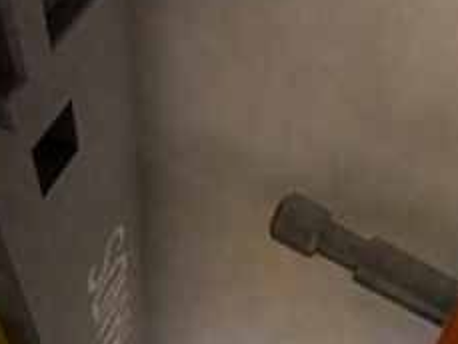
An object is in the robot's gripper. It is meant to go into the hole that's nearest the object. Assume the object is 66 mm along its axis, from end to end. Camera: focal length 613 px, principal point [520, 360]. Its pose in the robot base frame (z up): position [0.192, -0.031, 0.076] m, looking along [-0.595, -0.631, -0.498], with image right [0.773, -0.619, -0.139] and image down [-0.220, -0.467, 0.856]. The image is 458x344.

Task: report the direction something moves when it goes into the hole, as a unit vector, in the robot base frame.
[-0.39, 0.92, 0.01]
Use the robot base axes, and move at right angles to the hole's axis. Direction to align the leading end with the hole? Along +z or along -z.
+z
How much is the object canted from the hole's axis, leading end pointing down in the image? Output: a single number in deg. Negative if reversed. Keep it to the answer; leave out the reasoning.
-6
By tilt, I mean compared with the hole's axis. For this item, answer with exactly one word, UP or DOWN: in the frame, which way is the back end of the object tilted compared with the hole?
DOWN
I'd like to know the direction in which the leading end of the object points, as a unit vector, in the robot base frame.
[-0.45, 0.87, -0.18]
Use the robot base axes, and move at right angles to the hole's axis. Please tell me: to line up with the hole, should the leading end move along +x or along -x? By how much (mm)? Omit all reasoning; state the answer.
+x, 1.5 mm
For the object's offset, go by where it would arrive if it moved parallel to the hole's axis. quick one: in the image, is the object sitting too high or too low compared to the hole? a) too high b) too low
a
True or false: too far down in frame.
False
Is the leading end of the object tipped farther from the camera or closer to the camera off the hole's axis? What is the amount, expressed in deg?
Farther, 10°
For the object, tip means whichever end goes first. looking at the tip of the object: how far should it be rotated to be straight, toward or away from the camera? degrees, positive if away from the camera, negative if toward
-10°
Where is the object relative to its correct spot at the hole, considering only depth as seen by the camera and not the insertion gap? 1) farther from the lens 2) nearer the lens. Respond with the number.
1
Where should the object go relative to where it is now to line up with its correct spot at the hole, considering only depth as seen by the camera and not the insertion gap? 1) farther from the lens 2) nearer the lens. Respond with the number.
2
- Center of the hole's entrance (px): [56, 149]
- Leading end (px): [281, 213]
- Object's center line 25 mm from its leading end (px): [432, 294]
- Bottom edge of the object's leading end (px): [268, 237]
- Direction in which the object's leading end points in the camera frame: [-0.87, -0.46, -0.19]
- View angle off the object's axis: 76°
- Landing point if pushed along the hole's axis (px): [78, 129]
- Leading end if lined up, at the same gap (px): [270, 234]
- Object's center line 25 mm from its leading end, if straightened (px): [437, 277]
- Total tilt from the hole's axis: 12°
